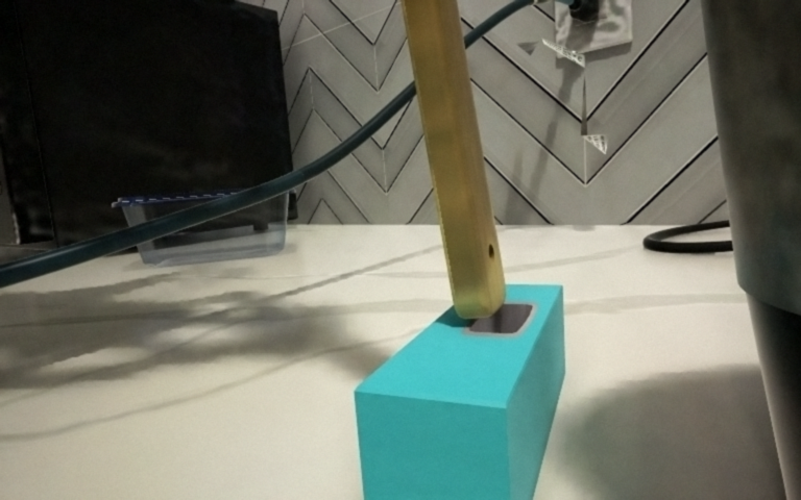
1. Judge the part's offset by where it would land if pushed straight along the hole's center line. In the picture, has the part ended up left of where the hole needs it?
Yes
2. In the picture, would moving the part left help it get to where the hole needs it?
No
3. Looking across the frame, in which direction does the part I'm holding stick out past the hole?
To the left.
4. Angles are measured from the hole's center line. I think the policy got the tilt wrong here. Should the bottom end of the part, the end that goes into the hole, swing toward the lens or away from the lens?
away
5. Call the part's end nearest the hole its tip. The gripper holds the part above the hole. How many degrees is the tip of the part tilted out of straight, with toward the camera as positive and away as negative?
+2°
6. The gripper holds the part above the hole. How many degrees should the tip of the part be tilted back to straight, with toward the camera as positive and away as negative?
-2°
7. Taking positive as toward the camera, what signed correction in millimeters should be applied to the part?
+1 mm
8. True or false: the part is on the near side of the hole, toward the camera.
False
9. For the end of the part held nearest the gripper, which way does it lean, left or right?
left
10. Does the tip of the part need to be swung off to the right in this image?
No.
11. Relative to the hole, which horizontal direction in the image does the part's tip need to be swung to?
Left
